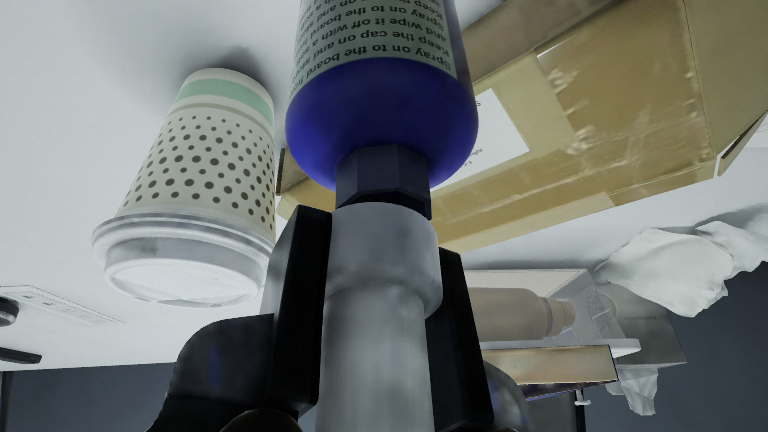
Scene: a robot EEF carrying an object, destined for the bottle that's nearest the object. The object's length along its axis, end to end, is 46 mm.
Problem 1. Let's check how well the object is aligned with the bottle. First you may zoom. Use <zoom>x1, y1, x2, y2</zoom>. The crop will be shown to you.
<zoom>180, 102, 510, 432</zoom>
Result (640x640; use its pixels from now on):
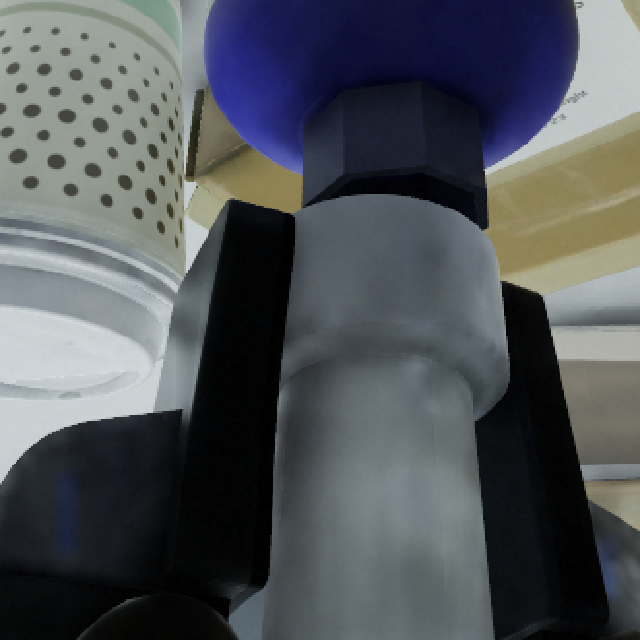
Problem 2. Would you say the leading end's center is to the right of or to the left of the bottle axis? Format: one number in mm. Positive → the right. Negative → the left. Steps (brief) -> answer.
Leading end at (374, 275), bottle at (398, 218)
Gap along the axis ≈ 7.6 mm
Pushed straight on, it lands at (373, 219)
Its miss has a component of 24.7 px to the left
Scale that way ≈ 8.2 px/mm
Offset = 24.7 / 8.2 = 3.0 mm
Final answer: -3.0
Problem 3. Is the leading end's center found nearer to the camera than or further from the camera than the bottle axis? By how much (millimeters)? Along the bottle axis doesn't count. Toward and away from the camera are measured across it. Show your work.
Leading end at (374, 275), bottle at (398, 218)
Gap along the axis ≈ 7.6 mm
Pushed straight on, it lands at (373, 219)
Its miss has a component of 0.2 px nearer to the camera
Scale that way ≈ 4.03 px/mm
Offset = 0.2 / 4.03 = 0.0 mm
Final answer: 0.0 mm
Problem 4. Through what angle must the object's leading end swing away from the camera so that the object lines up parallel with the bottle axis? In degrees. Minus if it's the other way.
-12
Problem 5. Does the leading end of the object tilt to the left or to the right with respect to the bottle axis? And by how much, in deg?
0°
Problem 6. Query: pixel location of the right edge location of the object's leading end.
(498, 271)
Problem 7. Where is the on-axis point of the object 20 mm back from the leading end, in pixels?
(377, 438)
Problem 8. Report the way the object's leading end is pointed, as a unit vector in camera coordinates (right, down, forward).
[-0.03, -0.76, 0.65]
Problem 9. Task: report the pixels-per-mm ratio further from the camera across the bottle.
4.0
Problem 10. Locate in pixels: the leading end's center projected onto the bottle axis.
(400, 274)
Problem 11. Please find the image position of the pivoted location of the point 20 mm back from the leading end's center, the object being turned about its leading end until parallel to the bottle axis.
(379, 450)
